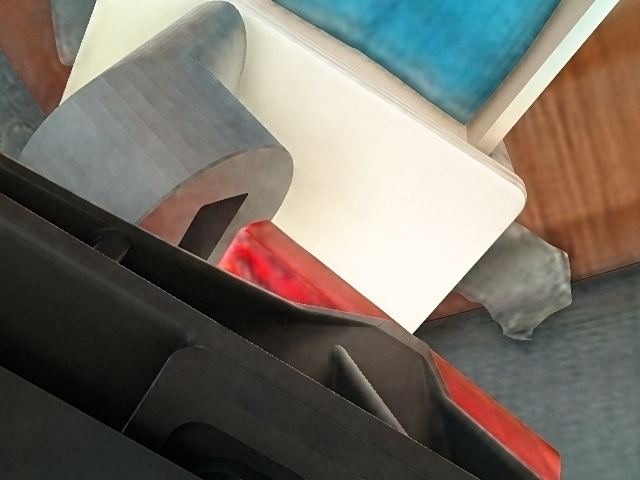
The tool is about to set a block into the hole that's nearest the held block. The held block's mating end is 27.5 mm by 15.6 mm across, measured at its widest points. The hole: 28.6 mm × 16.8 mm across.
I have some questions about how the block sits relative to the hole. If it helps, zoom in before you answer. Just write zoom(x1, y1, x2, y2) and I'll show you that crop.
zoom(80, 130, 290, 340)
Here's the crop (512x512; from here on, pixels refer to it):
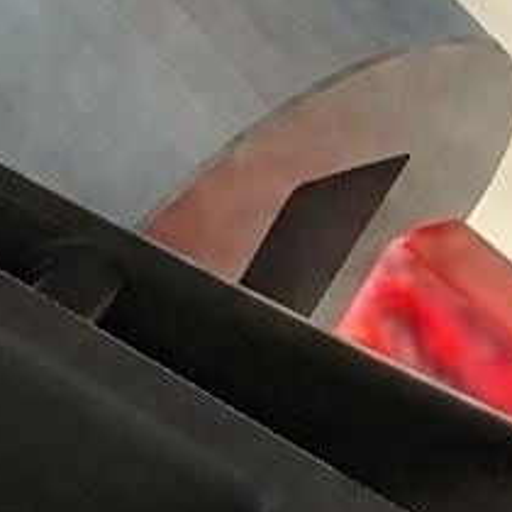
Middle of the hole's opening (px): [295, 270]
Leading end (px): [353, 330]
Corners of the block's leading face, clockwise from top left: [387, 233], [457, 209], [324, 413], [246, 454]
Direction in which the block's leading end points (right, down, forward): [-0.77, -0.61, 0.17]
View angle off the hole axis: 69°
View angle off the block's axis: 76°
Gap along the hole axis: 7.8 mm
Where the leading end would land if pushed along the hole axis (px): [304, 274]
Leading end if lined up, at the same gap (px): [345, 326]
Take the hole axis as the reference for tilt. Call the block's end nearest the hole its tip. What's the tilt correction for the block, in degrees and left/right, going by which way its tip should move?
8° right
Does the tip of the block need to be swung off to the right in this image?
Yes.
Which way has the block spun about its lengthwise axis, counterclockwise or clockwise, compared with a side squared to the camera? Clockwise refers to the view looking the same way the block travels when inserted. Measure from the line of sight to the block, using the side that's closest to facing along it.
Counterclockwise
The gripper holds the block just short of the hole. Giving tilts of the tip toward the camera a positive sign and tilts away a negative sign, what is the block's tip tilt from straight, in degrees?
+4°
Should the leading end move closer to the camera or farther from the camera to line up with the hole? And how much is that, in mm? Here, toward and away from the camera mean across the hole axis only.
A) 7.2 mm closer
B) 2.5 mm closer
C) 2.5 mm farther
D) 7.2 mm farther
B
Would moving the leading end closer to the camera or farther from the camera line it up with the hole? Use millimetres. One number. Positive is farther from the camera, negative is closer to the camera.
-2.5
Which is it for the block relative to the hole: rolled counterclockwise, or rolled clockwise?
Clockwise
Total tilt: 9°
